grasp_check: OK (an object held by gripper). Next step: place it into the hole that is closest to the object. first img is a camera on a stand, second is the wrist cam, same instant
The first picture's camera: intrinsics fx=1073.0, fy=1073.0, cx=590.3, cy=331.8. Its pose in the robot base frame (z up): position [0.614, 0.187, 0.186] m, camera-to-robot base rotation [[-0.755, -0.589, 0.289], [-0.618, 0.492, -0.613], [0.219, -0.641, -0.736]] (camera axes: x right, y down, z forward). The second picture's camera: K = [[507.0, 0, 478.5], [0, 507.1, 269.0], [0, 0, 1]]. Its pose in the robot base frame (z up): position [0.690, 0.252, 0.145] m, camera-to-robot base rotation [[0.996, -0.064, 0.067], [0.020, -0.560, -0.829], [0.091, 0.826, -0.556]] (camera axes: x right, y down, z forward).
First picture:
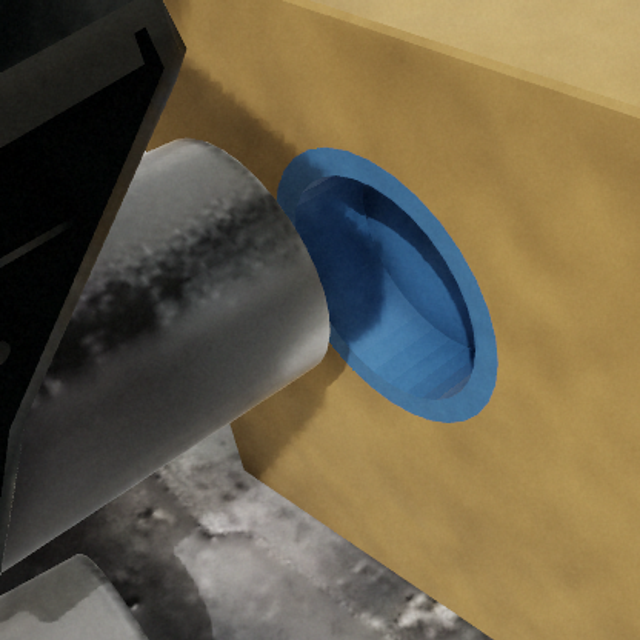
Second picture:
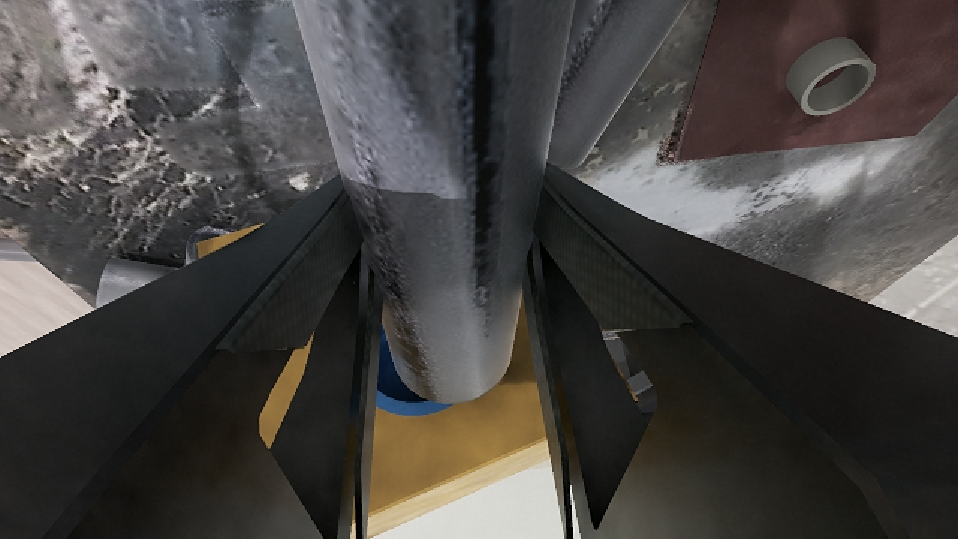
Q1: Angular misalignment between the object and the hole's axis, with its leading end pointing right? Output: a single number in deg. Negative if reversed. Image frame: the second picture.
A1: -0.8
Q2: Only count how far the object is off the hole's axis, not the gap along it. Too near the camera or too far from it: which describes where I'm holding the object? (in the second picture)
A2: Too near the camera.
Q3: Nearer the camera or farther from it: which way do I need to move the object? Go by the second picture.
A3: Farther from it.
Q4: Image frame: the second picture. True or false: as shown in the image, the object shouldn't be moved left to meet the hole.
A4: False
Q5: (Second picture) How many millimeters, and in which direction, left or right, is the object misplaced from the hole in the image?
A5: 9.6 mm, right
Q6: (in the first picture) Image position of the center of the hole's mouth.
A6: x=381, y=292
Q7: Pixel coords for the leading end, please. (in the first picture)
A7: x=243, y=258
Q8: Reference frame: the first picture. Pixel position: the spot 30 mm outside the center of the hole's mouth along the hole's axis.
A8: x=193, y=414
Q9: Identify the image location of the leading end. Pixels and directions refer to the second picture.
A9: x=452, y=346
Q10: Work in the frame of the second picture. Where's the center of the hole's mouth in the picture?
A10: x=417, y=346
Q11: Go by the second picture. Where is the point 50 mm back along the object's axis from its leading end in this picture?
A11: x=447, y=228
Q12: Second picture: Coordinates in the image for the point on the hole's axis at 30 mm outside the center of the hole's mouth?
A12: x=406, y=294
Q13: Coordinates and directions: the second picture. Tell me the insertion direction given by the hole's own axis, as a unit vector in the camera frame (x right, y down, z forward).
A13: [-0.01, 0.56, 0.83]
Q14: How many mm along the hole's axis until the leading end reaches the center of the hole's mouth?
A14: 14.0 mm
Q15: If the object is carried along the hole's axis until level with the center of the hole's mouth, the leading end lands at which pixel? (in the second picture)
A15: x=453, y=367
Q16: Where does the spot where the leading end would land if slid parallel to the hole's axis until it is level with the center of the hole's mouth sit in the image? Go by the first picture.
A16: x=329, y=209
